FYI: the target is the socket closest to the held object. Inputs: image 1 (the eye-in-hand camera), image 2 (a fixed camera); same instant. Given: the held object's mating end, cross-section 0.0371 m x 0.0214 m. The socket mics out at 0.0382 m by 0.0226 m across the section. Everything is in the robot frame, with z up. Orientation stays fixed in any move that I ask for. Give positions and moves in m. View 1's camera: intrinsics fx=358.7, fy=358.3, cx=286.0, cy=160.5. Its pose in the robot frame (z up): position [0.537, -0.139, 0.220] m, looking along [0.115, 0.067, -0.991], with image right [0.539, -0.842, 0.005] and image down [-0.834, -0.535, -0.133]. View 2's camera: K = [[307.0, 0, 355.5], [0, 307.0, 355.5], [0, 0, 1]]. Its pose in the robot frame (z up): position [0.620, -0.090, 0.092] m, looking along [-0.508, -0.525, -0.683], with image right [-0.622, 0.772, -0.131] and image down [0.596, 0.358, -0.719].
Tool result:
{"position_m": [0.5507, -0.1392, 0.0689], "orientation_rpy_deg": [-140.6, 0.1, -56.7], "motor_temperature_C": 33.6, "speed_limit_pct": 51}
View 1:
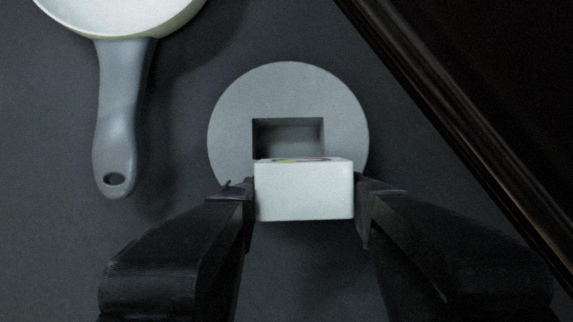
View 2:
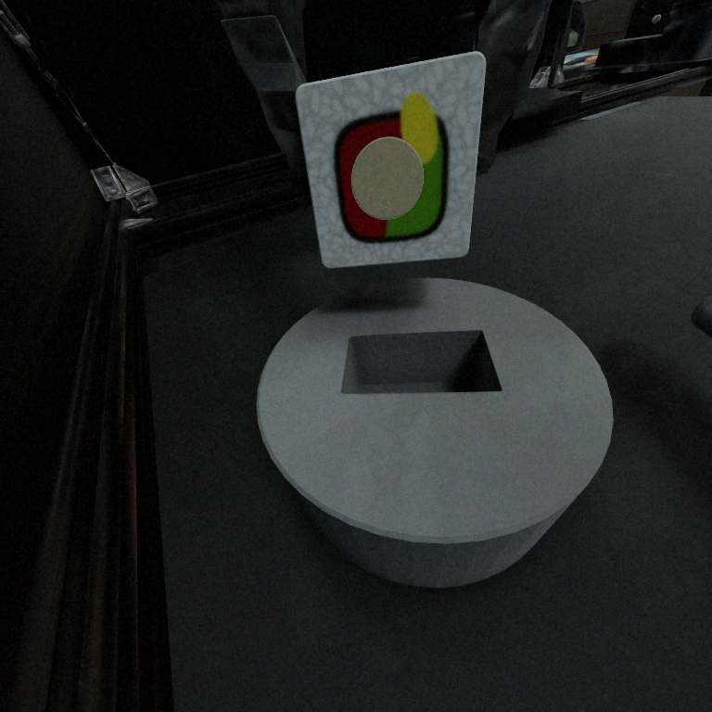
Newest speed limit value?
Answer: 51%
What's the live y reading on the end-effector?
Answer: -0.1392 m
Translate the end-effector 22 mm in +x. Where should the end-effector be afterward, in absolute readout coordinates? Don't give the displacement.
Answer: [0.5727, -0.1392, 0.0689]
